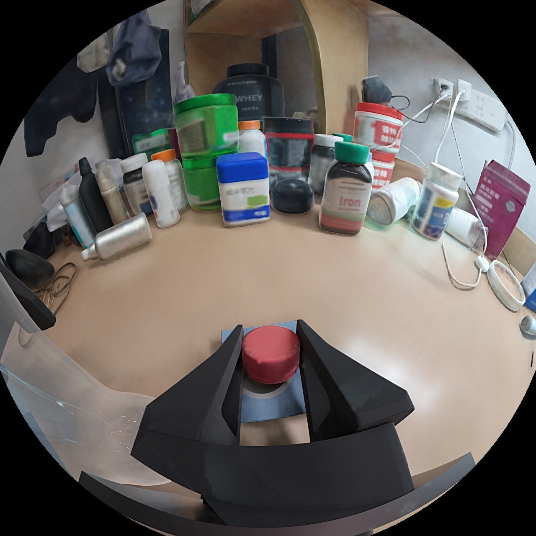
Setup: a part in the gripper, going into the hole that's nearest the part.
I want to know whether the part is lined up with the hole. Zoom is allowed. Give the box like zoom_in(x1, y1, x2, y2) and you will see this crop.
zoom_in(200, 290, 340, 430)
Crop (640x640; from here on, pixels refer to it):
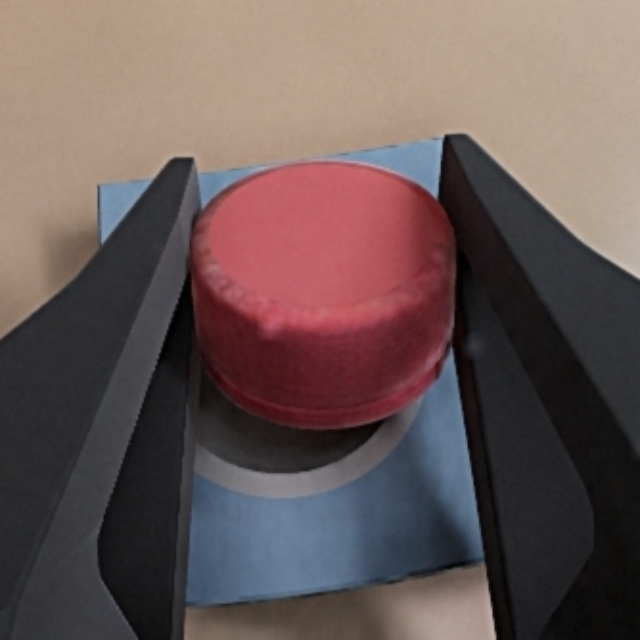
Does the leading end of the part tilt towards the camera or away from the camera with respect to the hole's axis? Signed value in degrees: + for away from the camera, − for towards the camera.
-26
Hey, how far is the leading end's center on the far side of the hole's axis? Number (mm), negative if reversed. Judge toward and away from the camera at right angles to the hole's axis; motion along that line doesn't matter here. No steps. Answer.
-1.2
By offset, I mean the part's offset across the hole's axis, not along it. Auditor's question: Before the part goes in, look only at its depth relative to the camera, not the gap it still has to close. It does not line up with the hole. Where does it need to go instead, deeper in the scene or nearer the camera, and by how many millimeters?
Deeper in the scene, 1.2 mm
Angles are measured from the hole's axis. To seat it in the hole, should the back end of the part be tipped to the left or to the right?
left
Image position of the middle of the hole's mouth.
(281, 358)
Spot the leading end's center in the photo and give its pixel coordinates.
(324, 334)
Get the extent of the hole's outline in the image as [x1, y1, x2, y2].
[161, 252, 402, 473]
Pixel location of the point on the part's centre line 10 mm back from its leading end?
(323, 278)
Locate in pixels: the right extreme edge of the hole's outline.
(401, 341)
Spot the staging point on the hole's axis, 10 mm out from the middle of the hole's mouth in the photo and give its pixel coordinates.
(276, 337)
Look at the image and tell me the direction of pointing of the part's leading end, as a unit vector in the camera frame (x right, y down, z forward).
[0.03, 0.95, 0.32]
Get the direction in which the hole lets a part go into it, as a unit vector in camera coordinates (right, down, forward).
[0.03, 0.72, 0.70]
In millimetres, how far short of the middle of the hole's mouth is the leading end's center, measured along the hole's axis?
12.1 mm
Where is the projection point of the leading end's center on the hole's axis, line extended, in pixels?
(275, 332)
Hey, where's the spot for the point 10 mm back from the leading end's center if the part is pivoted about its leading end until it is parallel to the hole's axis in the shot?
(323, 308)
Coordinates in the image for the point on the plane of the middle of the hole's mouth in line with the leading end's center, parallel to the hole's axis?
(326, 360)
